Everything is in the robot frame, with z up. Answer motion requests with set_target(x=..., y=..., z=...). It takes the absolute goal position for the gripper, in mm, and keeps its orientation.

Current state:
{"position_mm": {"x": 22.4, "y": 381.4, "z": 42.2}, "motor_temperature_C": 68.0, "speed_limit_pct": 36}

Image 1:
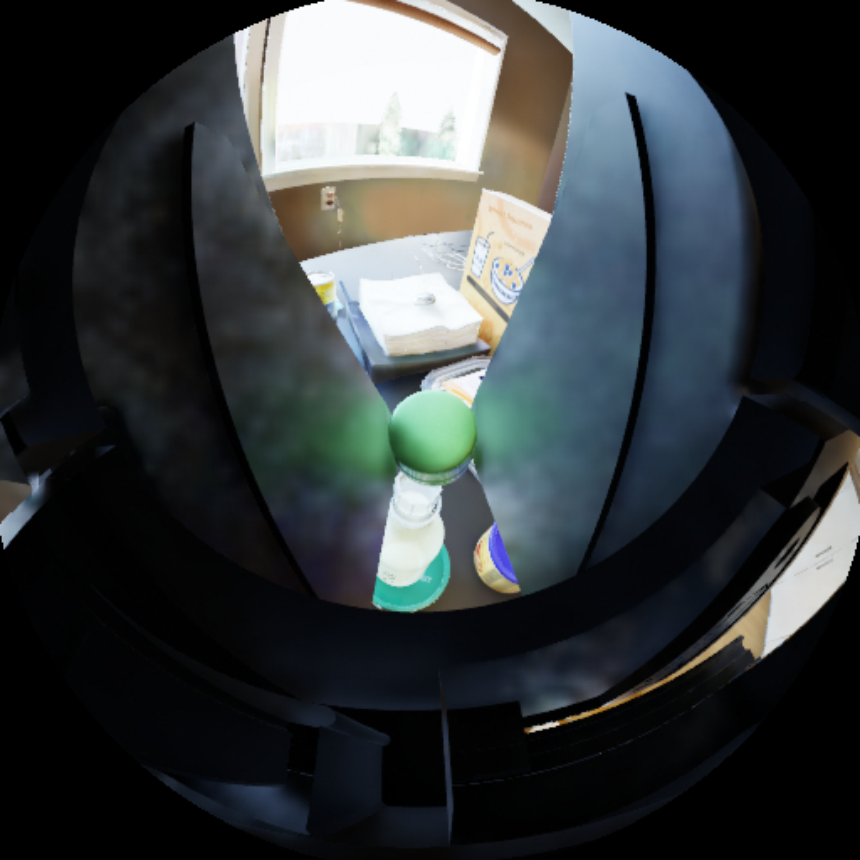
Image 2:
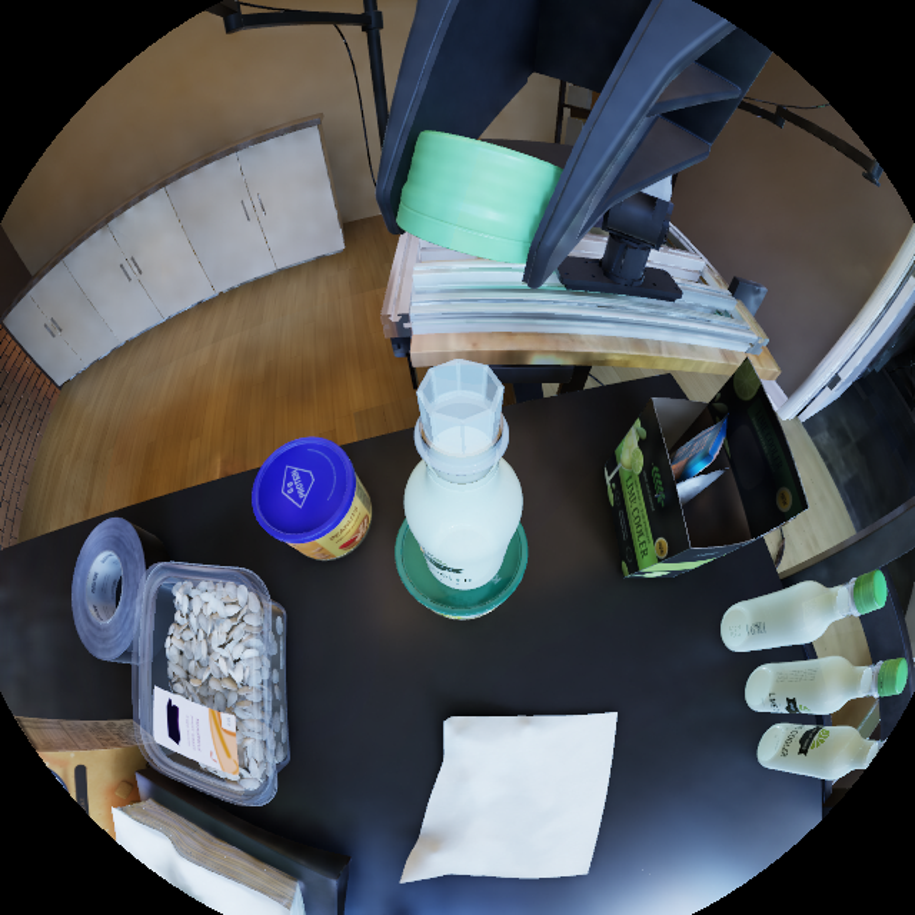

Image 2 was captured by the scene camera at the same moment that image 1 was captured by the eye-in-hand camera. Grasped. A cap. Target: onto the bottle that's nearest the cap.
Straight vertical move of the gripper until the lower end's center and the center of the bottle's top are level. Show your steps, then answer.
Now at {"x": 22.4, "y": 381.4, "z": 42.2}
Move by {"x": 0.0, "y": 0.0, "z": -36.6}
x: 22.4 + 0.0 = 22.4
y: 381.4 + 0.0 = 381.4
z: 42.2 - 36.6 = 5.6
So: set_target(x=22.4, y=381.4, z=5.6)
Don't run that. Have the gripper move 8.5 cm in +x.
set_target(x=107.4, y=381.4, z=42.2)
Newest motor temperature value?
68.0 C
